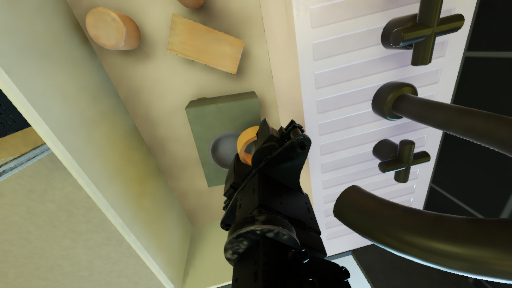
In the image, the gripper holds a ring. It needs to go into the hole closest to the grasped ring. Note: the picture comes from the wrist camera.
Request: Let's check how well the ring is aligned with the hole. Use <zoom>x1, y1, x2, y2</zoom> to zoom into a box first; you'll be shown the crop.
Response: <zoom>190, 80, 330, 220</zoom>
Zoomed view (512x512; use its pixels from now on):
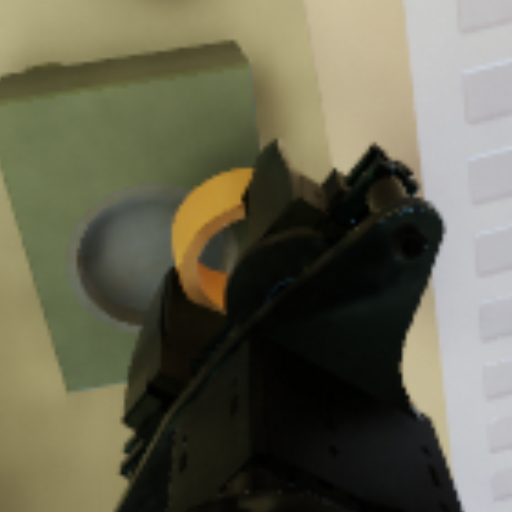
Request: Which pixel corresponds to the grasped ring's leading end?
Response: (243, 229)
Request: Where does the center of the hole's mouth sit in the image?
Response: (153, 263)
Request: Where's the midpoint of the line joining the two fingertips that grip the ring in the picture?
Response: (248, 237)
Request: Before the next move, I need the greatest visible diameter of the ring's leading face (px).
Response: 145
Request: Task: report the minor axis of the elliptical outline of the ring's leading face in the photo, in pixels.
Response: 112
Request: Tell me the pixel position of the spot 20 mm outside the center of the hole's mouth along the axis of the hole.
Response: (155, 298)
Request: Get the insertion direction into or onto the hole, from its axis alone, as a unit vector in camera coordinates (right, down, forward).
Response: [-0.14, -0.44, 0.89]
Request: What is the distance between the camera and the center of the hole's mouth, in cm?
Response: 20.9 cm
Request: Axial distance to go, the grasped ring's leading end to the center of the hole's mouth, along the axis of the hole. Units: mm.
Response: 10.1 mm
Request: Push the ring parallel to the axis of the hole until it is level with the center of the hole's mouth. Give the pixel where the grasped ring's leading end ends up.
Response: (238, 214)
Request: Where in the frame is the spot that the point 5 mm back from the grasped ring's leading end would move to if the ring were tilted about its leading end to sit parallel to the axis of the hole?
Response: (245, 237)
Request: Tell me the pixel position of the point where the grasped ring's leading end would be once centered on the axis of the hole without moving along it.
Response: (154, 280)
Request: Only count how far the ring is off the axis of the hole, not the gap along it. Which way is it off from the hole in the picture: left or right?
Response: Right
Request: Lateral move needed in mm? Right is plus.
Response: -27.1 mm
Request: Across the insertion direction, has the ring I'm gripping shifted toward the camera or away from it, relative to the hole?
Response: It has shifted toward the camera.
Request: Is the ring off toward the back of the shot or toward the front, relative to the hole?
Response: Toward the front
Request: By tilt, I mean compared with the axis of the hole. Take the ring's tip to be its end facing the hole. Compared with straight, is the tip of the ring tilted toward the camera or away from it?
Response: The tip is tilted 12° toward the camera.
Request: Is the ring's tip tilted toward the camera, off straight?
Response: Yes.
